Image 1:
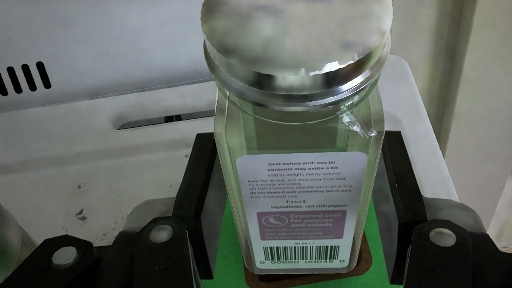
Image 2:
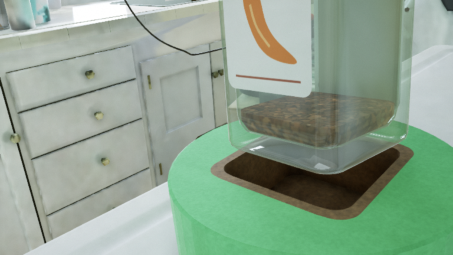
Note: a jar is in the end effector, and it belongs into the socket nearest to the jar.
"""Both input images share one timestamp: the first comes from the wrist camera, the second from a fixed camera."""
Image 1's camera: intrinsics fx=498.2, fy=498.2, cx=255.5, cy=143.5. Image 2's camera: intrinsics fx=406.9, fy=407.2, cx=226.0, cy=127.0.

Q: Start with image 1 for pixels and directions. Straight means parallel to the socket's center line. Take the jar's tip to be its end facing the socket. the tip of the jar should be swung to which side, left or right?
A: right

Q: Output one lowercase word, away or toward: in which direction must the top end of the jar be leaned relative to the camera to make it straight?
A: away

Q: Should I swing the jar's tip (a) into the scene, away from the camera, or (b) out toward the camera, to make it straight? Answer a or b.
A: b

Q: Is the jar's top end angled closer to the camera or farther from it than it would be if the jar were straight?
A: It's angled closer to the camera.

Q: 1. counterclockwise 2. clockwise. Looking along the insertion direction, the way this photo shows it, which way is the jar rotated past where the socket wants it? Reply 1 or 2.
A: 2

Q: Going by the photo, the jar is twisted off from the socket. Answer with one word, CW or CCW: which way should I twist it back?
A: CCW

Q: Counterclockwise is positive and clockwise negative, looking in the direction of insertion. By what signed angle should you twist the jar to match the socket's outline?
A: +8°

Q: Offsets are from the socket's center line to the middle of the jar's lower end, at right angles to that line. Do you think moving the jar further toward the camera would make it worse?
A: Yes

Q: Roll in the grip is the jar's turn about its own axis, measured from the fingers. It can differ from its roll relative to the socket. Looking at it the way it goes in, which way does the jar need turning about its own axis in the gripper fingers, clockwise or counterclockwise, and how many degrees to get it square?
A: 2° clockwise

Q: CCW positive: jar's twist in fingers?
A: +2°

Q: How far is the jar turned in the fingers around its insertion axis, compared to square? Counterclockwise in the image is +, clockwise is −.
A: 2°
